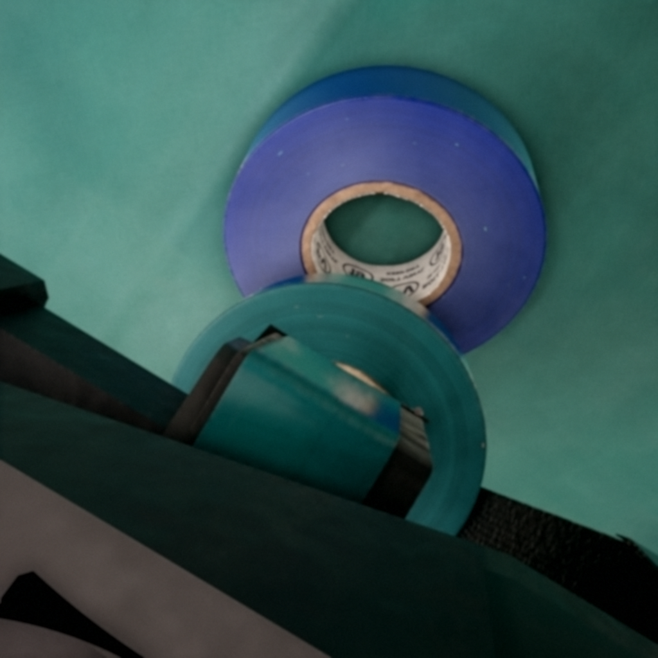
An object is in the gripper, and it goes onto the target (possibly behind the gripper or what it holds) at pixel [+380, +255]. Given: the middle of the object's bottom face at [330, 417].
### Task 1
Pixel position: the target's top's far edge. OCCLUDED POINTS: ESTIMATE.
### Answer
[363, 371]
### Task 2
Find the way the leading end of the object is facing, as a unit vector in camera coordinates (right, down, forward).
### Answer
[0.12, -0.19, 0.97]
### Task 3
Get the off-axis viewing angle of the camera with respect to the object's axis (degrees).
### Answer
20
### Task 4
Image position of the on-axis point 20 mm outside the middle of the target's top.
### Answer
[375, 307]
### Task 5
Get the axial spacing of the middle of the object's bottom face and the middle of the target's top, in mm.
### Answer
21.7
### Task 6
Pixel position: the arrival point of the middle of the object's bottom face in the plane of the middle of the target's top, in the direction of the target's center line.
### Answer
[339, 357]
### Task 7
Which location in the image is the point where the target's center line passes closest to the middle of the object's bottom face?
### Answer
[374, 312]
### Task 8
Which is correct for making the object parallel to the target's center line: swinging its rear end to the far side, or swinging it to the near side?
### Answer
far side
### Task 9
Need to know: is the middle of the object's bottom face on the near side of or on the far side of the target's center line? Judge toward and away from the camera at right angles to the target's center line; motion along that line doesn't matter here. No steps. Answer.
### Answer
far side
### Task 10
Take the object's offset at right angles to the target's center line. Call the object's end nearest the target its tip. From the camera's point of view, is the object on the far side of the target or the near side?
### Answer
The far side
